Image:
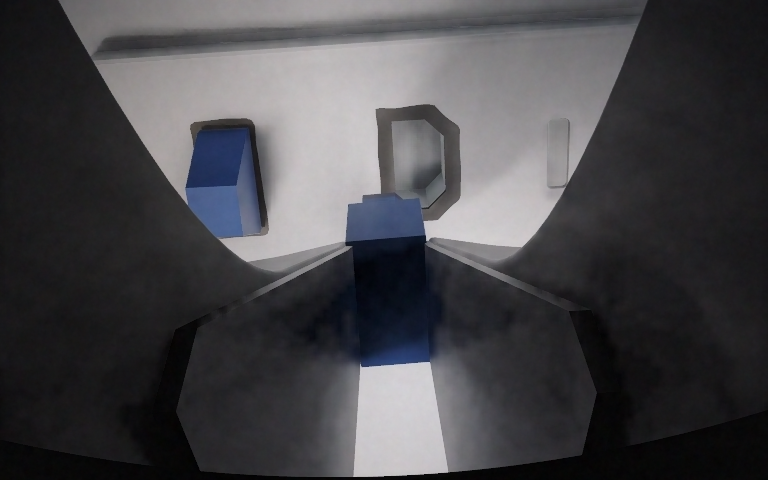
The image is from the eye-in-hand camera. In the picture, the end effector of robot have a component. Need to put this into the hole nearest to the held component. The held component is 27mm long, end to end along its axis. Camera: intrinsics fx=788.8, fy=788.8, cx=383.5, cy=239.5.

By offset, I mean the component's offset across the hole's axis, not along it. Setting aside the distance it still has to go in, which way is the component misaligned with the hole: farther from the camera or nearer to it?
Farther

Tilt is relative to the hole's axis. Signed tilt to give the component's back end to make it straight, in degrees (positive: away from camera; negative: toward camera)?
+2°

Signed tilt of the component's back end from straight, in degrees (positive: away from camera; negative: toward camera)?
-2°

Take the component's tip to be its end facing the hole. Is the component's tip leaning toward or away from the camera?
It's leaning away from the camera.

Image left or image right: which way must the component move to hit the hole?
Image right

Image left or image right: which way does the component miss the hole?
Image left
